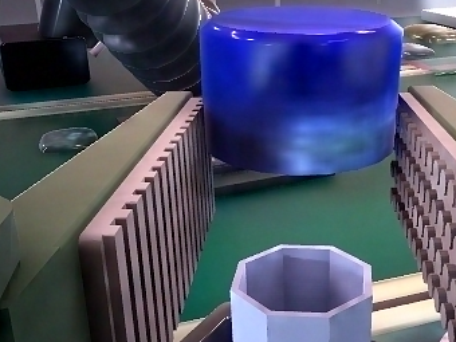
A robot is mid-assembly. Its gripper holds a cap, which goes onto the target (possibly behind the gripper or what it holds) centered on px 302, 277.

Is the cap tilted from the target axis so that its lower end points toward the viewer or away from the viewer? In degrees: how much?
0°
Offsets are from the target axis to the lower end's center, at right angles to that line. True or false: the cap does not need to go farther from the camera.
True
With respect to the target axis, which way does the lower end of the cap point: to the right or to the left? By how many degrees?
left, 1°
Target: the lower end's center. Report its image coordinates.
(299, 140)
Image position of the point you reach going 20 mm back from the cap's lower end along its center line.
(300, 28)
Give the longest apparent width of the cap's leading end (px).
189 px
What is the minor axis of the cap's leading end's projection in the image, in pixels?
62 px
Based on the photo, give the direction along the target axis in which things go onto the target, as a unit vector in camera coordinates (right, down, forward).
[0.01, 0.91, 0.41]
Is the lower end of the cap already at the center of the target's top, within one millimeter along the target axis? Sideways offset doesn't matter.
no
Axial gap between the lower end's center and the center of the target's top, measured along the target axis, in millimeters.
28 mm
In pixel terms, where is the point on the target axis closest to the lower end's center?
(302, 143)
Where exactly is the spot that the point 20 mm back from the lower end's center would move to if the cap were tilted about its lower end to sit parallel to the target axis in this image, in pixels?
(298, 28)
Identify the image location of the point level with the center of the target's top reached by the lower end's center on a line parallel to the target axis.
(299, 272)
